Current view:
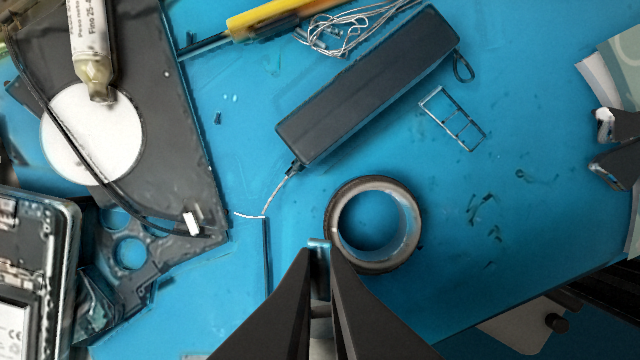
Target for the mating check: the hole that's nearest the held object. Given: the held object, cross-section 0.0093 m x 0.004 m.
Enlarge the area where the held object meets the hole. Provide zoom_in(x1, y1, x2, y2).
zoom_in(270, 230, 390, 350)
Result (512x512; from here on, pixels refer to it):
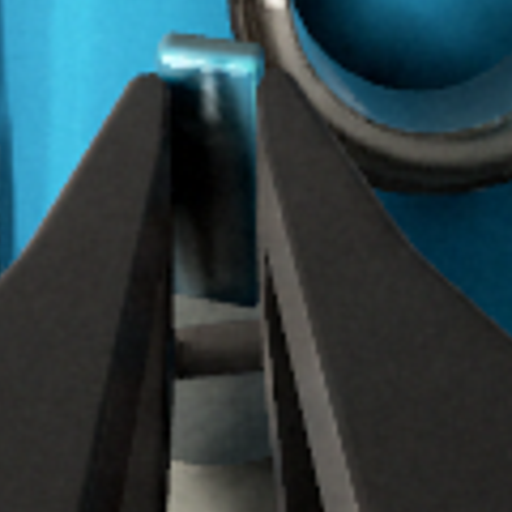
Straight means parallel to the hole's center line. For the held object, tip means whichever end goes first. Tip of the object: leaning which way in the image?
Left
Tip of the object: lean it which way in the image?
Right
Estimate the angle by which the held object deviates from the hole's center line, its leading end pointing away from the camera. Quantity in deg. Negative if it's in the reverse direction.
4.0
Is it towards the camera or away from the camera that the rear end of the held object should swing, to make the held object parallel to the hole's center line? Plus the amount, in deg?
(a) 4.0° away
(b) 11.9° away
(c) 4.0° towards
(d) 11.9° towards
a
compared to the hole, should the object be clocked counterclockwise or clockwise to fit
counterclockwise
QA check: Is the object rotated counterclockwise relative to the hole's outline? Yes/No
No
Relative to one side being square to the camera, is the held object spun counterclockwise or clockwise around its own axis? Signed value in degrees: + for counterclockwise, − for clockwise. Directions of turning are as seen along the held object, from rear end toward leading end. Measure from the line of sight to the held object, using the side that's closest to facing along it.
-15.6
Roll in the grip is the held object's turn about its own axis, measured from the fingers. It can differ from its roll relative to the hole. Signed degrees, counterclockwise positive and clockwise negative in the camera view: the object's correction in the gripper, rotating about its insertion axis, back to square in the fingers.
15.4°
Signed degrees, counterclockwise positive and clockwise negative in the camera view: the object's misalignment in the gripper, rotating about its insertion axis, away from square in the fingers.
-15.4°
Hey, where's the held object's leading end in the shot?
(216, 289)
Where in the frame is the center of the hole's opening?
(225, 348)
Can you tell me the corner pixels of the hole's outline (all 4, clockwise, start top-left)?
(167, 330), (280, 317), (286, 367), (167, 381)
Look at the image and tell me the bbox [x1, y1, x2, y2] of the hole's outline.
[167, 317, 286, 381]
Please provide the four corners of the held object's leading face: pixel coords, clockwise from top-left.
(176, 264), (268, 282), (259, 315), (164, 296)
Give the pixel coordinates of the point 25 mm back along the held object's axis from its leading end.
(210, 84)
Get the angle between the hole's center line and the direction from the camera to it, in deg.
42.9°
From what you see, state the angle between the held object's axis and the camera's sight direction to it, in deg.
41.5°
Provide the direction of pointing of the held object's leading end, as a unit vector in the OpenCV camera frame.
[0.02, 0.90, 0.45]
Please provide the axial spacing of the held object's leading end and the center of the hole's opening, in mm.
5.5 mm
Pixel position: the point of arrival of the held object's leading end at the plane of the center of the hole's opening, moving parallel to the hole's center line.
(223, 331)
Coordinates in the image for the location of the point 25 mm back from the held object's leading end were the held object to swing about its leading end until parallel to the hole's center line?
(183, 75)
